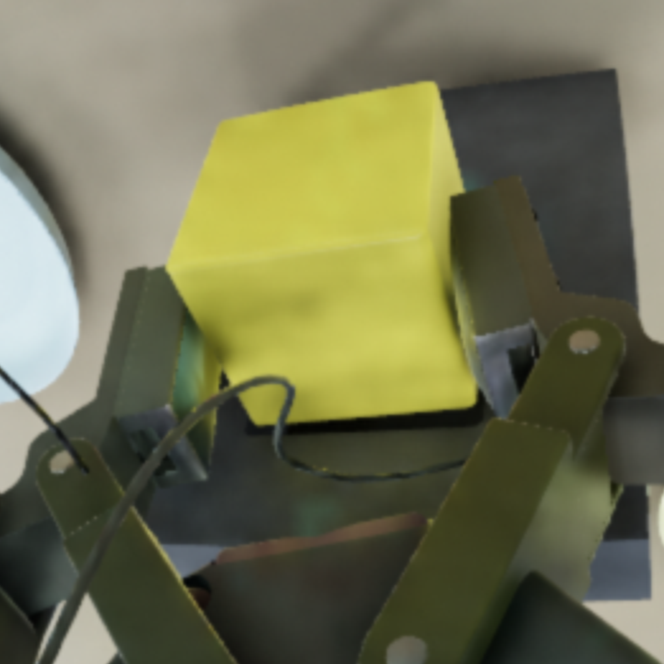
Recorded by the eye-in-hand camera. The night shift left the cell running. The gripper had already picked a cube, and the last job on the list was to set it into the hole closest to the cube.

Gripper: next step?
Roll the cube 3° clockwise, as seen from its rear end. Then push it straight in.
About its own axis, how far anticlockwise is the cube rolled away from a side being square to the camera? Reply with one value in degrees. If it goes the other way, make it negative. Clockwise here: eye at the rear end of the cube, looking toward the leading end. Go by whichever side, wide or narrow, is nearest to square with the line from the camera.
-21
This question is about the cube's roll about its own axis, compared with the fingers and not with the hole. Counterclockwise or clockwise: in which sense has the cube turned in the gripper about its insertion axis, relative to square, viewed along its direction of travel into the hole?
Clockwise
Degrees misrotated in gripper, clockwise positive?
+10°
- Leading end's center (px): [372, 336]
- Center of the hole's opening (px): [375, 338]
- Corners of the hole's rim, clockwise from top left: [290, 268], [497, 247], [482, 426], [242, 436]
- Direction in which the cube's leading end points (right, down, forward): [0.27, 0.67, 0.70]
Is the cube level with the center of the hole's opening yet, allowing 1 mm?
Yes
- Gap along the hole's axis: 0.5 mm
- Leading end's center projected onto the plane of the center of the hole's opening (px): [373, 337]
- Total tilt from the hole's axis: 0°
